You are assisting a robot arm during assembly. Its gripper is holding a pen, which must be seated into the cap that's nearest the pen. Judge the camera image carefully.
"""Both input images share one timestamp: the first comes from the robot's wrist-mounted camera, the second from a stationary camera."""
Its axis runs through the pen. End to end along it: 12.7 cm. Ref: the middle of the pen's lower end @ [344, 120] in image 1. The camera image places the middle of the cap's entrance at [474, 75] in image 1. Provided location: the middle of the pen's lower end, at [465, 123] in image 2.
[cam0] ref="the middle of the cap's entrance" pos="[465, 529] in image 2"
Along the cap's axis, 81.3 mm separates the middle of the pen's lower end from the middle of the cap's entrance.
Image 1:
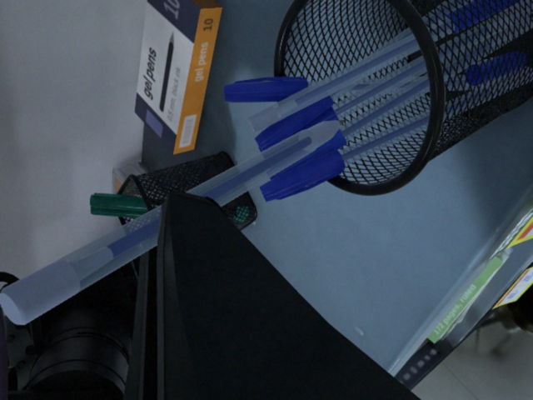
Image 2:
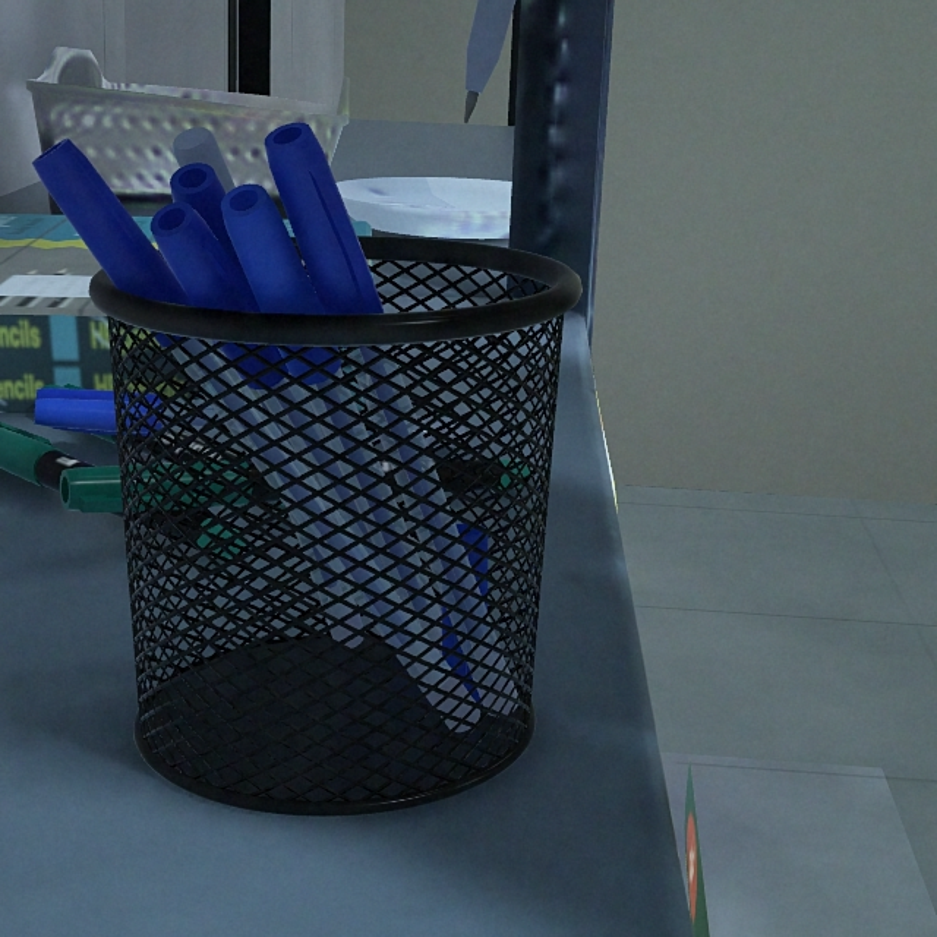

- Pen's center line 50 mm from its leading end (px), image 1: [262, 166]
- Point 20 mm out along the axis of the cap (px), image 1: [447, 84]
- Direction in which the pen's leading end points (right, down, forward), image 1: [0.57, -0.37, 0.73]
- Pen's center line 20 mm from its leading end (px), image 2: [492, 17]
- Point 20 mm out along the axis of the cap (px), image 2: [466, 435]
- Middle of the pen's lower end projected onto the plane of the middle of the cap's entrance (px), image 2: [461, 530]
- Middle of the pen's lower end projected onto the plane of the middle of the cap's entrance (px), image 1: [472, 74]
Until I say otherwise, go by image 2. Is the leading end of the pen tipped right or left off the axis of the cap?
Left
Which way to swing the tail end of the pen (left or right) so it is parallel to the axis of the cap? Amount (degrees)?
Left, 14°
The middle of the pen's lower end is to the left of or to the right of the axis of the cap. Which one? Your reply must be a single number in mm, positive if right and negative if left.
-0.7
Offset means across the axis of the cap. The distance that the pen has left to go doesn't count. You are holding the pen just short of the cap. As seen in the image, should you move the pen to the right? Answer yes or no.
Yes
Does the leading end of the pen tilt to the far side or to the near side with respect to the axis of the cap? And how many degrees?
Near side, 7°
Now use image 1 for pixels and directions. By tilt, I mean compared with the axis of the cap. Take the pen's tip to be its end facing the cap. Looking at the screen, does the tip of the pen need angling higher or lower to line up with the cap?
Lower
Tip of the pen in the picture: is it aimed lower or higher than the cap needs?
higher
